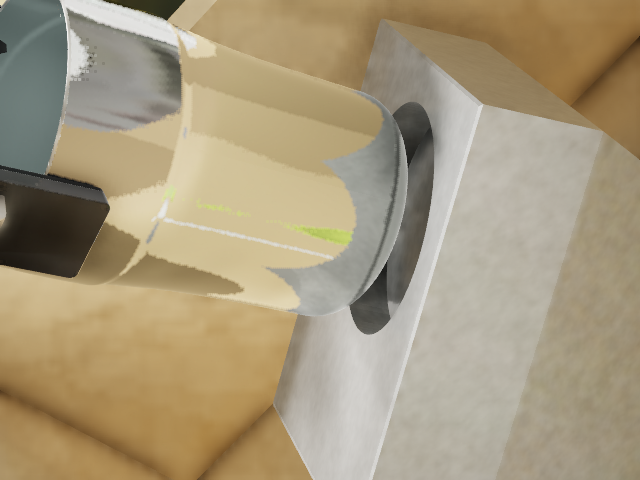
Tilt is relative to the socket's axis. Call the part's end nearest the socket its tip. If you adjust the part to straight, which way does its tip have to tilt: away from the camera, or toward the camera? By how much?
Toward the camera, 13 degrees

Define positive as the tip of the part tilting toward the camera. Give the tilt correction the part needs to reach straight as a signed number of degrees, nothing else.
13

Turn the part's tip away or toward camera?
toward

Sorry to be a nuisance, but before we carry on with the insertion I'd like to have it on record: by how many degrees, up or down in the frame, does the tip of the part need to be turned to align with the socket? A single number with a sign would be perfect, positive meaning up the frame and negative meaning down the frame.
+2°

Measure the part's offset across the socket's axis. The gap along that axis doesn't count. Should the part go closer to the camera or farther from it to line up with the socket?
Closer

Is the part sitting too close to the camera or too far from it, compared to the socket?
Too far
